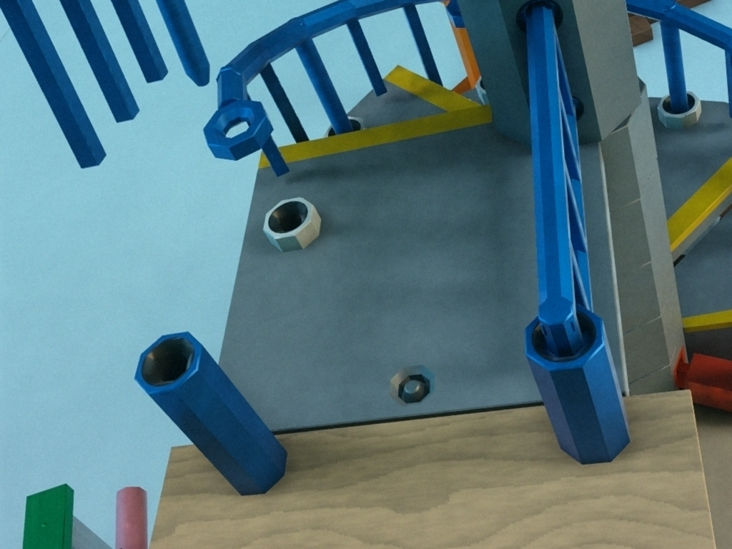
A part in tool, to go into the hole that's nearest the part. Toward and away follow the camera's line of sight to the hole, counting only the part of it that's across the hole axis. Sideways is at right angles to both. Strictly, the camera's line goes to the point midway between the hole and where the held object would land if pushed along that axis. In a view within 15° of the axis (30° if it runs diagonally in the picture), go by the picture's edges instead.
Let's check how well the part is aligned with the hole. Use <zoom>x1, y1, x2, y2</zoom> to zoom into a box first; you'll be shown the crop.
<zoom>130, 0, 340, 210</zoom>
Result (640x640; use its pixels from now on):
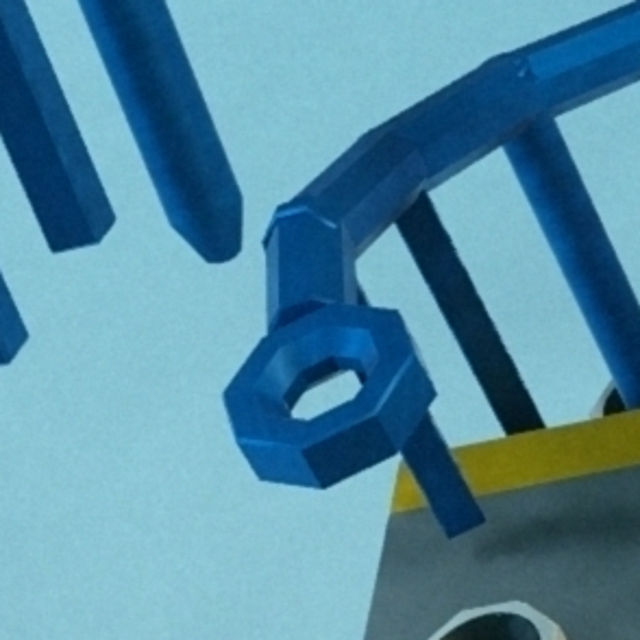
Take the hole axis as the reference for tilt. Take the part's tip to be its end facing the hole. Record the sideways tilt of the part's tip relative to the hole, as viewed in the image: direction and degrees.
Left, 8°
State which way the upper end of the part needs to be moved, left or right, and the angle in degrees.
Left, 8 degrees
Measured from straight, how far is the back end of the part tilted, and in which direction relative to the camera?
13°, away from the camera
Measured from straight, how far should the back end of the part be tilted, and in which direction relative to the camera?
13°, toward the camera
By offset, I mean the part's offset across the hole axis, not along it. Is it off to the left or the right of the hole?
left
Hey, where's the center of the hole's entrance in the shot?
[317, 373]
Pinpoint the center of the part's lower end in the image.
[225, 257]
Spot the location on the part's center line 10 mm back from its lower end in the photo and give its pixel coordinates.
[176, 137]
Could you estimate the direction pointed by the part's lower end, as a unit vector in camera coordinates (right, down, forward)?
[0.28, 0.80, 0.53]
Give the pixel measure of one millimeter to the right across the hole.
12.5
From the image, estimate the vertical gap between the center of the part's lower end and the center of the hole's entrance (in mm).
13.7 mm
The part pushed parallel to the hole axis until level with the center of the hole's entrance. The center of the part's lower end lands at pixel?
[301, 386]
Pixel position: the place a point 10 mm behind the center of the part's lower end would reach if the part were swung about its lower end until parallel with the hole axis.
[165, 156]
